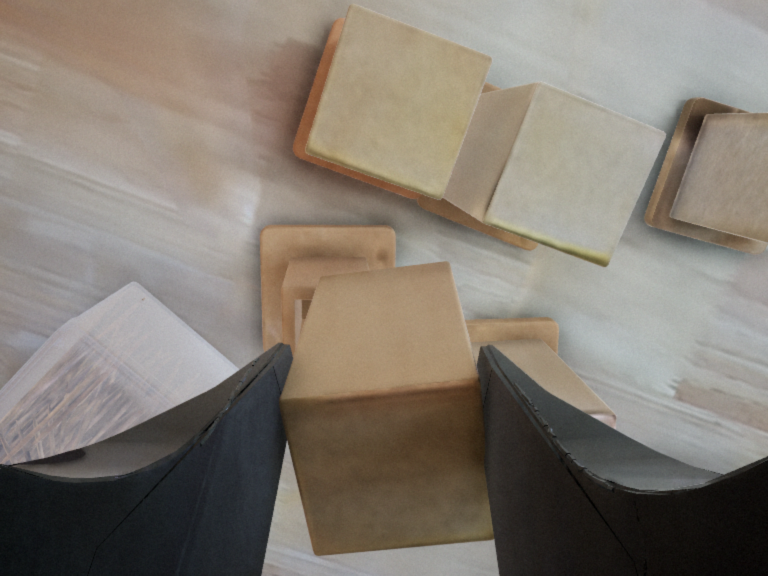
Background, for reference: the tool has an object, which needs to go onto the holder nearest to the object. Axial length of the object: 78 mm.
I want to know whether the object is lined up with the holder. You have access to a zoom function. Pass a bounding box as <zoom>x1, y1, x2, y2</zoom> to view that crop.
<zoom>200, 176, 600, 576</zoom>
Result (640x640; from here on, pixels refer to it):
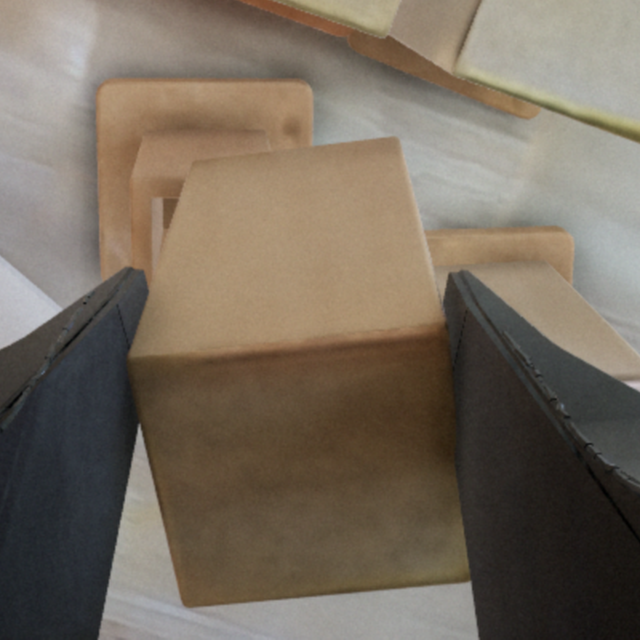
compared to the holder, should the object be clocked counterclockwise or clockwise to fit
clockwise
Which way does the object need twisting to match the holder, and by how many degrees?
Clockwise, 9°
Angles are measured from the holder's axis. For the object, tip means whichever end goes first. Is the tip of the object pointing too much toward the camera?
Yes
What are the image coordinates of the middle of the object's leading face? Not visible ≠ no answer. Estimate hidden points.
(308, 244)
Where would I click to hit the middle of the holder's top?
(205, 247)
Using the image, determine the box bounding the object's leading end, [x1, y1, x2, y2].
[189, 133, 421, 346]
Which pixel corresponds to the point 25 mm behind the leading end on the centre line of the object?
(308, 299)
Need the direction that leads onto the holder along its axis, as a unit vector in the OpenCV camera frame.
[-0.08, -0.24, 0.97]
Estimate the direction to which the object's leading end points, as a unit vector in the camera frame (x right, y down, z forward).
[0.01, -0.35, 0.94]
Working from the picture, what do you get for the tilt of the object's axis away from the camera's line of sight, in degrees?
24
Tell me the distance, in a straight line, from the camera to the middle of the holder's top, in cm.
22.2 cm
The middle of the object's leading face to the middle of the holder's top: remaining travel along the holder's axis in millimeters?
8.2 mm
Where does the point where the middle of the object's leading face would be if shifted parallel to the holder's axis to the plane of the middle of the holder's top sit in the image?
(304, 232)
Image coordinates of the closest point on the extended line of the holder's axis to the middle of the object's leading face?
(205, 259)
